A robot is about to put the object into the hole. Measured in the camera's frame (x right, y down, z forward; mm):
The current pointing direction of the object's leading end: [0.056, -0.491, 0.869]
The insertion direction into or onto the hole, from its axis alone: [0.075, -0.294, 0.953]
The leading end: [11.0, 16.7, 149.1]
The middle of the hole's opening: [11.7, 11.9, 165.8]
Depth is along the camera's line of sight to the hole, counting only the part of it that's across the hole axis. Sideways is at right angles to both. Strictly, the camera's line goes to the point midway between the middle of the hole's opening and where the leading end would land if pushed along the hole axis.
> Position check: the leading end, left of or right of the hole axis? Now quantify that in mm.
1 mm right

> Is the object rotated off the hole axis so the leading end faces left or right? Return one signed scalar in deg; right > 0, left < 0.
-1

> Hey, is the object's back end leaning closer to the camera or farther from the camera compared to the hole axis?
Farther
